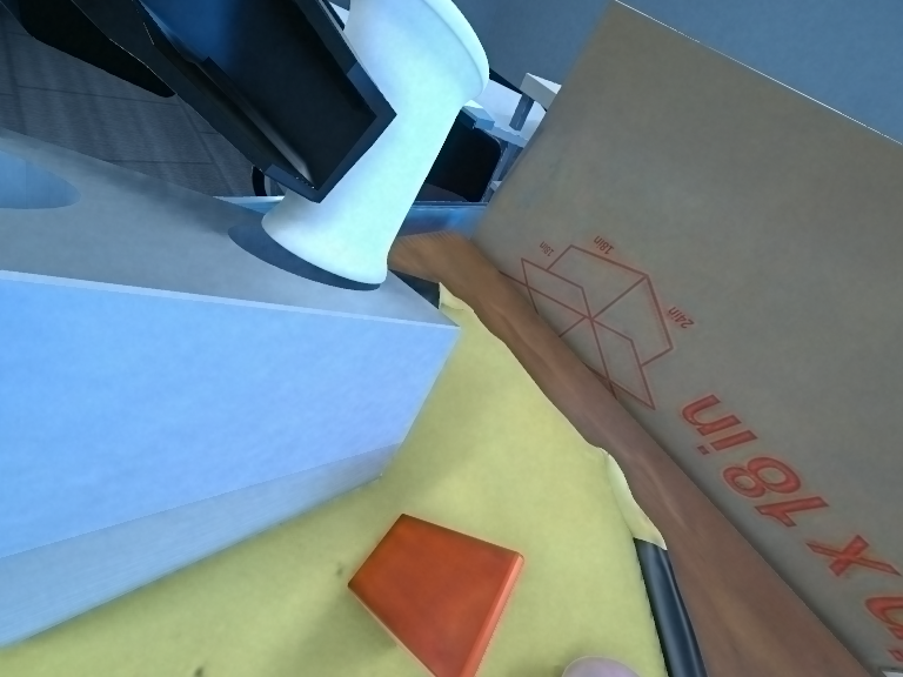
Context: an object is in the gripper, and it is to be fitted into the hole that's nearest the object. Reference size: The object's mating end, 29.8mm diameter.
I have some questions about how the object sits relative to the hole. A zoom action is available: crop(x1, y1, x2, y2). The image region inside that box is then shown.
crop(20, 0, 520, 500)
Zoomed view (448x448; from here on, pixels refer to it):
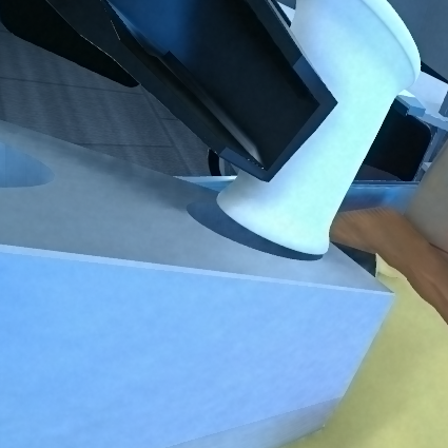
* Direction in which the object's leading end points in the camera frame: [-0.52, 0.79, 0.32]
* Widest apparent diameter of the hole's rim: 145 px
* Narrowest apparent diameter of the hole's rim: 33 px
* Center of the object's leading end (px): (277, 225)

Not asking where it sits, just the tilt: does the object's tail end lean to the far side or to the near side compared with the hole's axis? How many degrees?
3 degrees to the near side

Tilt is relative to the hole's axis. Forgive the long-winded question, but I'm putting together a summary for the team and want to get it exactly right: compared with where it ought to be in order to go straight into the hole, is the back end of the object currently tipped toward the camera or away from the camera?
Toward
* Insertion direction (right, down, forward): [-0.44, 0.84, 0.31]

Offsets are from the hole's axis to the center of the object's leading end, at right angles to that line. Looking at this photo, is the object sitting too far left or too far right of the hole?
It's sitting too far right.
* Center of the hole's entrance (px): (263, 231)
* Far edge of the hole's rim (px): (268, 218)

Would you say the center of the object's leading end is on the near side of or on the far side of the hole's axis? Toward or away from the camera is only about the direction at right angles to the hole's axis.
Far side

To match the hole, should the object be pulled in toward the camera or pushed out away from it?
Pulled in
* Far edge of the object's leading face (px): (280, 213)
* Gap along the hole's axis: 2.4 mm
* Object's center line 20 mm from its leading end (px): (307, 155)
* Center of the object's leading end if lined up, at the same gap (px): (265, 222)

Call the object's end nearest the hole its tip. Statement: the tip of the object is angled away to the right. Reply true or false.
false

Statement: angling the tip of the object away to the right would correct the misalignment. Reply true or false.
true
